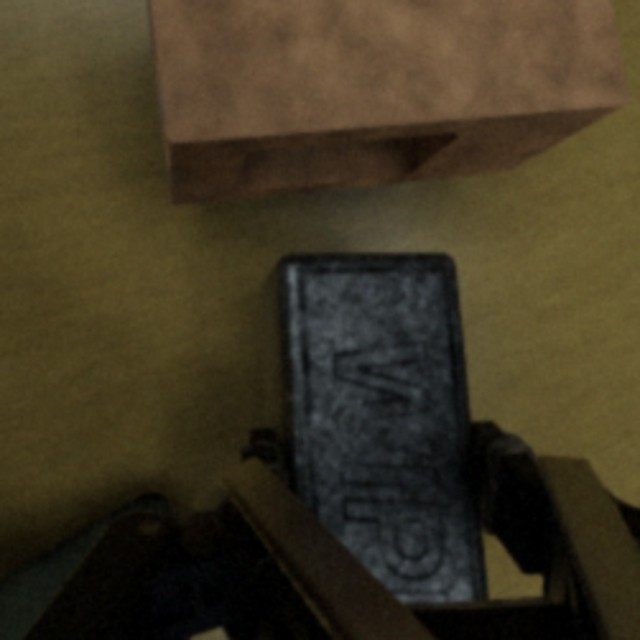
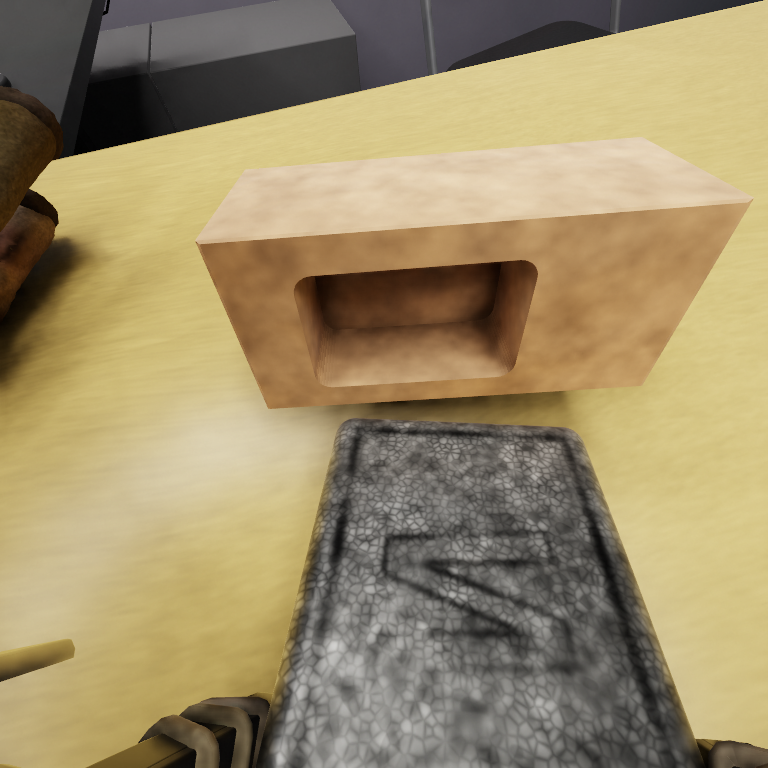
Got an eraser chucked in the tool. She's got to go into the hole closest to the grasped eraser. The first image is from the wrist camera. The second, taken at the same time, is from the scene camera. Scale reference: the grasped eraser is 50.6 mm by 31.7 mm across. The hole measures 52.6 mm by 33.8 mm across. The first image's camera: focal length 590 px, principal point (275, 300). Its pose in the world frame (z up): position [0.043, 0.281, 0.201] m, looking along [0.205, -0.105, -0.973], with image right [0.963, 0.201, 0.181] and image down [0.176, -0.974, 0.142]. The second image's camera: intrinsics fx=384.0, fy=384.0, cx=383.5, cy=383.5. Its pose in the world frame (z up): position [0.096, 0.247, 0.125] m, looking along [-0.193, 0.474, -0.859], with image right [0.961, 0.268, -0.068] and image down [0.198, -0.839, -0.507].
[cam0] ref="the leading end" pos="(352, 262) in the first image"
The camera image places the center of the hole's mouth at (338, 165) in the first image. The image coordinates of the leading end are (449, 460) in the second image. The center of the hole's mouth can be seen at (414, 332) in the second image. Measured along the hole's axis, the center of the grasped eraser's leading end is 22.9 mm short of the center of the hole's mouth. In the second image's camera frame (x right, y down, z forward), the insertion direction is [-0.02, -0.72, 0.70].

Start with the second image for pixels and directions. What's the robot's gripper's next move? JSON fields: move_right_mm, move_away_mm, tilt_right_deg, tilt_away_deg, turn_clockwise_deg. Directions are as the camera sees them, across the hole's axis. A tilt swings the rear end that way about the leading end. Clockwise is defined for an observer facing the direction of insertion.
{"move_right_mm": -3.7, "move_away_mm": -20.7, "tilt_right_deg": 5, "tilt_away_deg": 5, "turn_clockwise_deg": -2}
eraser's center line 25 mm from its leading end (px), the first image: (359, 349)
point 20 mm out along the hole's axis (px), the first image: (350, 241)
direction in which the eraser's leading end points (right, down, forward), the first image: [-0.05, -0.99, 0.15]
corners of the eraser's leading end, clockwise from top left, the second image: (341, 411), (575, 422), (540, 500), (353, 489)
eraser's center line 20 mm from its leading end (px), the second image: (453, 543)
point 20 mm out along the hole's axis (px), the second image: (422, 394)
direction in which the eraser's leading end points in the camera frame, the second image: [0.09, -0.67, 0.74]
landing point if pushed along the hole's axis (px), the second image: (437, 388)
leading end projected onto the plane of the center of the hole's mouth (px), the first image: (340, 185)
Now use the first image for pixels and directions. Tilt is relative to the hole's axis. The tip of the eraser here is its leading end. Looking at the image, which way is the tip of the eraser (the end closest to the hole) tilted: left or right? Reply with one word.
right
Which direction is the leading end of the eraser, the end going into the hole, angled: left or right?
right
